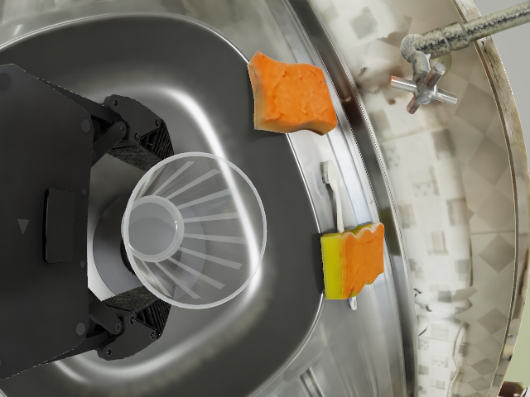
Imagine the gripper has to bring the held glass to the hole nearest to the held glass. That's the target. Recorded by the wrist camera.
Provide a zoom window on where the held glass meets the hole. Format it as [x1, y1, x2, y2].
[50, 130, 250, 330]
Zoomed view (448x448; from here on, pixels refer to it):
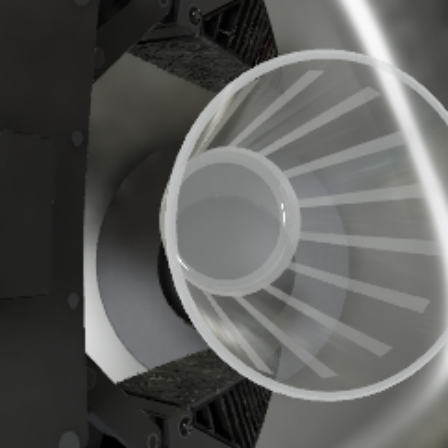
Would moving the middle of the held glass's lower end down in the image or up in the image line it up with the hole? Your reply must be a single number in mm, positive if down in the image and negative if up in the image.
21
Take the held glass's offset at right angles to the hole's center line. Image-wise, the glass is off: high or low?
High
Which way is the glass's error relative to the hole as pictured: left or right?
Left
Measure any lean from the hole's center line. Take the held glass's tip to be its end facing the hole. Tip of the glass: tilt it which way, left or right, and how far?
3.7° to the right
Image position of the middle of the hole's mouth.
(228, 267)
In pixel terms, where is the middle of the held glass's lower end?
(226, 221)
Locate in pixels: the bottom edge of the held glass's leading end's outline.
(225, 287)
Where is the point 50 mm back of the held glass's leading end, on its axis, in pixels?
(256, 222)
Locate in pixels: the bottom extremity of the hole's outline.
(229, 338)
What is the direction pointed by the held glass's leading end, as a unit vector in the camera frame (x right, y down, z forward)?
[-0.63, 0.10, 0.77]
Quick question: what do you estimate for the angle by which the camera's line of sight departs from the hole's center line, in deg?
10.7°
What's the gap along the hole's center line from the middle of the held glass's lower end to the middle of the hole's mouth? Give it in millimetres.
Can't tell exactly from nearly end-on: about 0 to 25 mm. A look from the side would help.
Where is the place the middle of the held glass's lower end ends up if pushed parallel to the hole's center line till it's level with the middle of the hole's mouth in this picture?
(225, 221)
